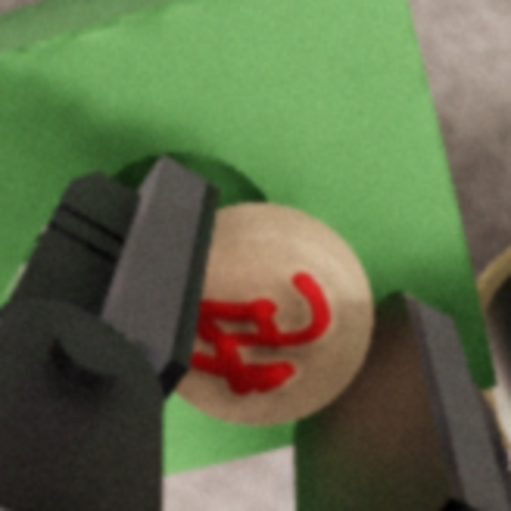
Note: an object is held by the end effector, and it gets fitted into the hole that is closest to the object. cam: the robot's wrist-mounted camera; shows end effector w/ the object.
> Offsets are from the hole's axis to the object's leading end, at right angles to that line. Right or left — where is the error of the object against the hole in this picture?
Right
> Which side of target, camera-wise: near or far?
Near.
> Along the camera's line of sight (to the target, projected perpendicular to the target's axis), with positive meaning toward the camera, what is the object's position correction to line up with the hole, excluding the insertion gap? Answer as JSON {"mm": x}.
{"mm": -2}
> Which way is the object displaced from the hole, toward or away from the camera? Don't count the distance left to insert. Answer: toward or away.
toward
